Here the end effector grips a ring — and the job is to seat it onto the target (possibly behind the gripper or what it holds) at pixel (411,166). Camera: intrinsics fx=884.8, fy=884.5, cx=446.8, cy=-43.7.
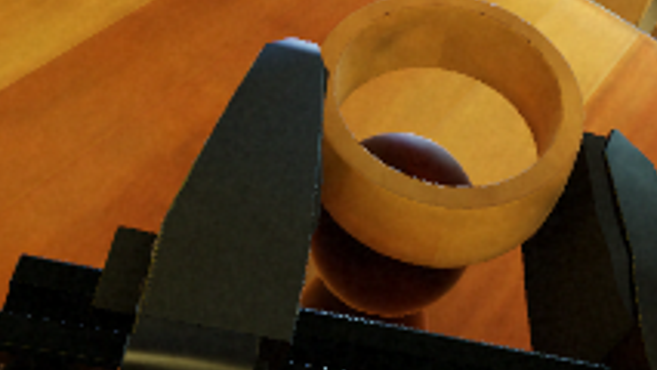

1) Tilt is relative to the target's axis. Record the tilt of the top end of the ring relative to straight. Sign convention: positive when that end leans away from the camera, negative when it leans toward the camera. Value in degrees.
-3°
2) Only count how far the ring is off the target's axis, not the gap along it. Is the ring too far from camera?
No
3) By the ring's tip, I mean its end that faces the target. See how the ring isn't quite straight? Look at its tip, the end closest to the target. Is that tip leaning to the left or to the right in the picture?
Right
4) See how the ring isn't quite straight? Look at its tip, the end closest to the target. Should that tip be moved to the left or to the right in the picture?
Left
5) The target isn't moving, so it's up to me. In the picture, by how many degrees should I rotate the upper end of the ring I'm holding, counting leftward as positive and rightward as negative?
-3°
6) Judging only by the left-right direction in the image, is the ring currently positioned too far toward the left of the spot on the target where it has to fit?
No
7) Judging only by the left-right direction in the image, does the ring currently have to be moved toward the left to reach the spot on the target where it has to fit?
Yes
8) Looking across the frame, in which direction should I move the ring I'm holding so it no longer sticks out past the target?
To the left.
